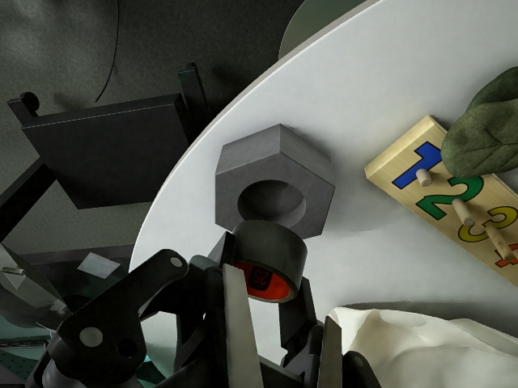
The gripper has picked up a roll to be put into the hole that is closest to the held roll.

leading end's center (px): (269, 243)
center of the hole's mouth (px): (271, 206)
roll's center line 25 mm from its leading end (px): (257, 281)
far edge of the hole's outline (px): (270, 230)
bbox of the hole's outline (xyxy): [237, 179, 305, 230]
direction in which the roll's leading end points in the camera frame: [0.29, -0.72, 0.63]
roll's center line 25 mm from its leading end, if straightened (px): (267, 278)
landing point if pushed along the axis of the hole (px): (271, 203)
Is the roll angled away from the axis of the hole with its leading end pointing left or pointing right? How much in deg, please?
right, 13°
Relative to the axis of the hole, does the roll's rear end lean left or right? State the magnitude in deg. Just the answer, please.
left, 13°
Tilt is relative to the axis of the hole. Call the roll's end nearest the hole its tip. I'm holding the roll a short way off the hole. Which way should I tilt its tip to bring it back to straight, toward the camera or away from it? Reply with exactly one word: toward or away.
away
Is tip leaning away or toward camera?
toward
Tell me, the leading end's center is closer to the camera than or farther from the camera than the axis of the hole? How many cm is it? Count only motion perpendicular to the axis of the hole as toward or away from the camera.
closer, 0.26 cm
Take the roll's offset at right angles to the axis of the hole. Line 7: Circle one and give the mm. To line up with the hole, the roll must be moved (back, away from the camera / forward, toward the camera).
Back, away from the camera, 2.6 mm
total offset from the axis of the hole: 0.26 cm
